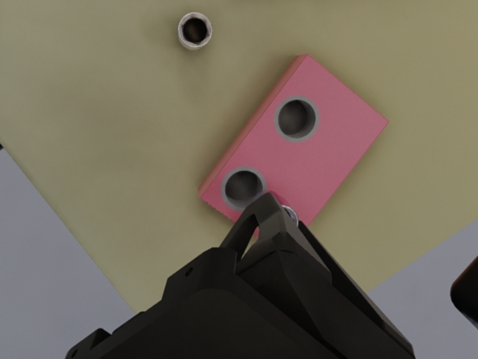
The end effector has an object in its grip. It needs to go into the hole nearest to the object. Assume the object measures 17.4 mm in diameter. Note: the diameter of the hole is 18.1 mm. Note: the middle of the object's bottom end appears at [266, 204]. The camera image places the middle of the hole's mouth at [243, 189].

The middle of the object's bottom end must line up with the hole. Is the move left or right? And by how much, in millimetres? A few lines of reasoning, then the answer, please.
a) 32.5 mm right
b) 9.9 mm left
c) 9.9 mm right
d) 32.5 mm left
Leading end at [266, 204], hole at [243, 189]
Gap along the axis ≈ 6.0 mm
Pushed straight in, it lands at [264, 201]
Its miss has a component of 20.5 px right
Scale that way ≈ 2.07 px/mm
Offset = 20.5 / 2.07 = 9.9 mm
Final answer: b
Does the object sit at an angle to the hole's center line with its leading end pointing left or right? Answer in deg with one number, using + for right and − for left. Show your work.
Leading end at [266, 204]
10 mm back along its center line: [271, 212]
If it were straight, that would be at [270, 210]
The difference has a component of 0.5 px right
At about 2.19 px/mm, that's 0.5 / 2.19 = 0.2 mm
Its rear end leans asin(0.2 / 10) = 1° that way, so its leading end points left
Final answer: -1
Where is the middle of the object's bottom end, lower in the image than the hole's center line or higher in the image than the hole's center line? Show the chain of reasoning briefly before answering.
Leading end at [266, 204], hole at [243, 189]
Gap along the axis ≈ 6.0 mm
Pushed straight in, it lands at [264, 201]
Its miss has a component of 12.8 px down in the image
Scale that way ≈ 2.04 px/mm
Offset = 12.8 / 2.04 = 6.3 mm
Final answer: Lower
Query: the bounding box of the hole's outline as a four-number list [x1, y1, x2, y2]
[225, 170, 262, 207]
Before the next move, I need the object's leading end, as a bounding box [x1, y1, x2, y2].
[251, 190, 281, 218]
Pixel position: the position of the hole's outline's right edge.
[262, 188]
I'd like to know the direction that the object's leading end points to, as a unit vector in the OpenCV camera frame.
[-0.15, -0.29, 0.95]
